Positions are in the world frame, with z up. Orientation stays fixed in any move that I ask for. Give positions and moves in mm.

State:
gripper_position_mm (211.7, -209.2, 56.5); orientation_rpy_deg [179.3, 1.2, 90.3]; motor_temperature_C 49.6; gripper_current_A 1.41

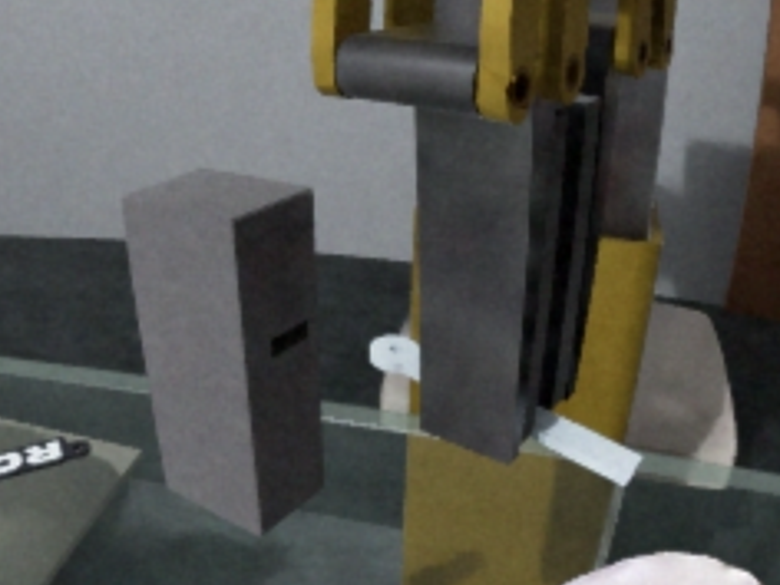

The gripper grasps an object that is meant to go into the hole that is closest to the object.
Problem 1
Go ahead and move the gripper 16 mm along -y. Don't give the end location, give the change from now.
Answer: (0.0, -16.0, 0.0)
